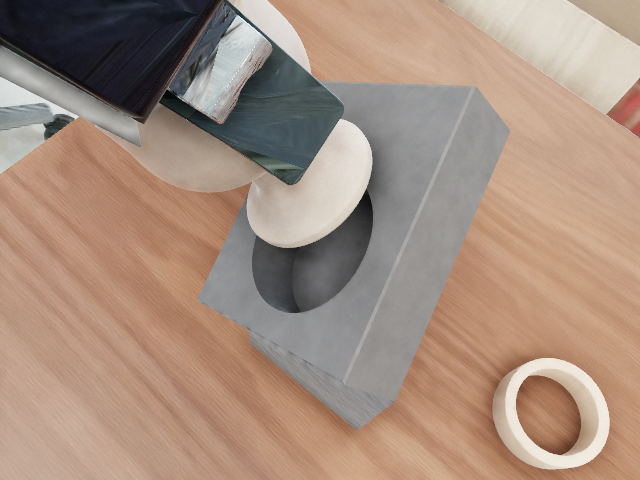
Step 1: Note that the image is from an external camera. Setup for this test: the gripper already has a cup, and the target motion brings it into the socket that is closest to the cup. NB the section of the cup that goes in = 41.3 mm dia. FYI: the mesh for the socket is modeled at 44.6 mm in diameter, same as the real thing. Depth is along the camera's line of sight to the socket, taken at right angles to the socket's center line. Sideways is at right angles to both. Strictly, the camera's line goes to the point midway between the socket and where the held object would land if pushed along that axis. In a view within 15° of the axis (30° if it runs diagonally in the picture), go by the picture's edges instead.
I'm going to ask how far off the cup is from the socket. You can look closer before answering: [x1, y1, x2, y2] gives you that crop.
[200, 50, 550, 400]
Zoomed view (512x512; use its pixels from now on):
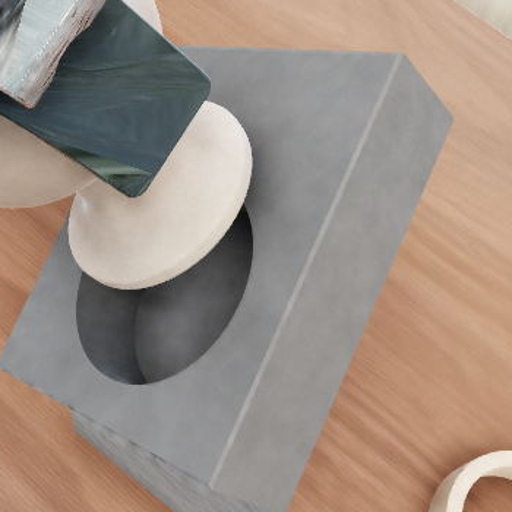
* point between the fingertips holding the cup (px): (93, 100)
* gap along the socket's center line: 5 mm
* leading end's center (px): (163, 198)
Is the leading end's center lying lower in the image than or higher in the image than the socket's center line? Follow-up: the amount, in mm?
higher, 13 mm
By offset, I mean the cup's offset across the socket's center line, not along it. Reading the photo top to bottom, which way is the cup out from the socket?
Toward the top
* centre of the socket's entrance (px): (158, 274)
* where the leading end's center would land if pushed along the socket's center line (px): (179, 210)
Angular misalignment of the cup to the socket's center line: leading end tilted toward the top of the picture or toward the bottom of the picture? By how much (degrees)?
down, 7°
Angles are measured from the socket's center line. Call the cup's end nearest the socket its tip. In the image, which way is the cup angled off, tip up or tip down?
Tip down
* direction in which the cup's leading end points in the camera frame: [0.56, 0.47, 0.68]
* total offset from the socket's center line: 14 mm
